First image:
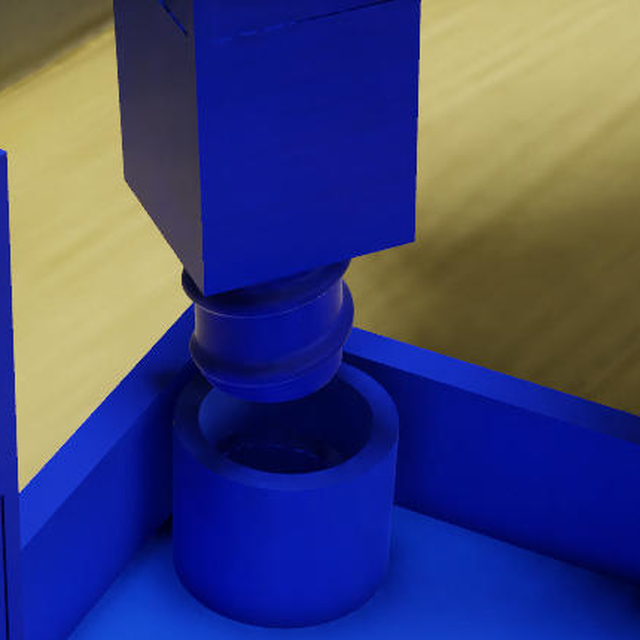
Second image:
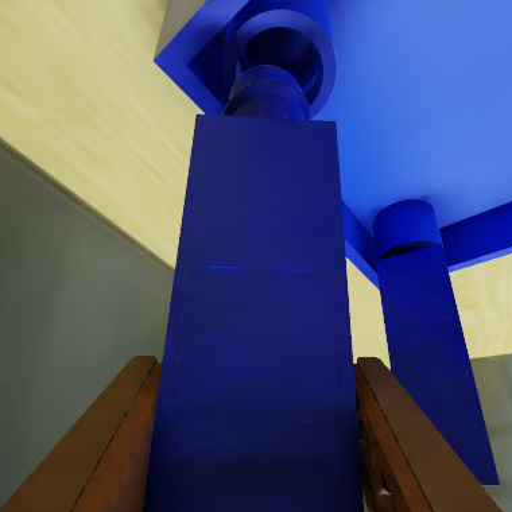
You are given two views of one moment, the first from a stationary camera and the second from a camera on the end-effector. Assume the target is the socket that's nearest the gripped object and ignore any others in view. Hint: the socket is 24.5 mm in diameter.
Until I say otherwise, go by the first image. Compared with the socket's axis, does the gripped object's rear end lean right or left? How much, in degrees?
Left, 2.7°
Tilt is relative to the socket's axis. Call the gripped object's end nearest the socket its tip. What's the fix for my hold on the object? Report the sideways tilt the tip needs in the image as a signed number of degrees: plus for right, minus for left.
-2.7°
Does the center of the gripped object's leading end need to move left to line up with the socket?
No
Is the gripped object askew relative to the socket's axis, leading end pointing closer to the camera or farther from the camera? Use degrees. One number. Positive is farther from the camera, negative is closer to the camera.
0.9
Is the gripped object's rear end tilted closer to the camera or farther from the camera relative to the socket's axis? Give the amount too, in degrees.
Closer, 0.9°
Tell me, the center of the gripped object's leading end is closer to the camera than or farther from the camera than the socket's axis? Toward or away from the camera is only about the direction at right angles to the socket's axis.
Farther
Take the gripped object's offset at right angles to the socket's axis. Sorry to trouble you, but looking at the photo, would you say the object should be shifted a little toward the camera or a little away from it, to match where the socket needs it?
toward
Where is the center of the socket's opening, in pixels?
(286, 418)
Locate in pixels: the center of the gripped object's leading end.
(268, 359)
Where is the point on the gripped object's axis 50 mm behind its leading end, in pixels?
(261, 45)
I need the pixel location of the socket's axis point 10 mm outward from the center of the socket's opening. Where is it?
(289, 361)
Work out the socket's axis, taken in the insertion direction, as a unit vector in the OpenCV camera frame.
[-0.01, 0.78, 0.62]
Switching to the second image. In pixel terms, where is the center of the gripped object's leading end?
(266, 102)
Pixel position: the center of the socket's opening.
(279, 78)
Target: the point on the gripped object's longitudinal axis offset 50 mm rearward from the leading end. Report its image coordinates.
(260, 258)
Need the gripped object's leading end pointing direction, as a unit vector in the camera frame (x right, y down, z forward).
[0.02, -0.93, 0.37]
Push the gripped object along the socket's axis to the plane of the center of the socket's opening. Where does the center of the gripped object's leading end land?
(266, 83)
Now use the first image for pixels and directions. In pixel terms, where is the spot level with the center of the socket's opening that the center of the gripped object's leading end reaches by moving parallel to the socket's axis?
(266, 406)
